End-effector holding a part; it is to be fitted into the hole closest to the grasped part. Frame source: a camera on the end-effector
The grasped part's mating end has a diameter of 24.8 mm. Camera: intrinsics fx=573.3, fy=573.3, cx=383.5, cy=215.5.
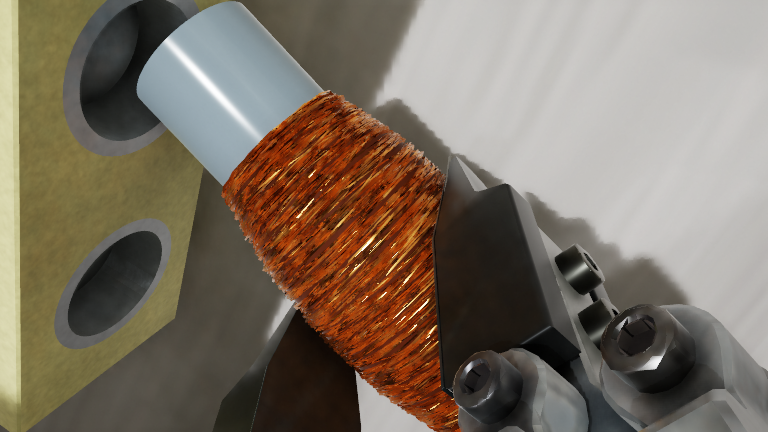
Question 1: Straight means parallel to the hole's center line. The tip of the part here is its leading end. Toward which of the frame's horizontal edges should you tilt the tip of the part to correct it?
Toward the bottom edge
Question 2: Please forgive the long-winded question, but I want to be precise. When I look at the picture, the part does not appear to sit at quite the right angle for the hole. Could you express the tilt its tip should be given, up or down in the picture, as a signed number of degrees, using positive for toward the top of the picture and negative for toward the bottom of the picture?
-19.1°
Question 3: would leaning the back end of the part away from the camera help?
no
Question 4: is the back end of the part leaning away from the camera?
yes
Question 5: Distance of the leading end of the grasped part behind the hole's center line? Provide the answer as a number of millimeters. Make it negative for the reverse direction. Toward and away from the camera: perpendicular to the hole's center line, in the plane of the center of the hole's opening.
0.7
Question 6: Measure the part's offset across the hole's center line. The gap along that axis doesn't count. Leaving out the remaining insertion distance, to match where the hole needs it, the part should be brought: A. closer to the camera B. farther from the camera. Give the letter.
A
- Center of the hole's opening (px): (142, 73)
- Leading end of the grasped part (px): (194, 54)
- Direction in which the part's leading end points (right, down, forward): [-0.68, -0.73, -0.04]
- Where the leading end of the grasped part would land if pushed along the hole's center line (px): (162, 37)
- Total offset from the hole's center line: 7.4 mm
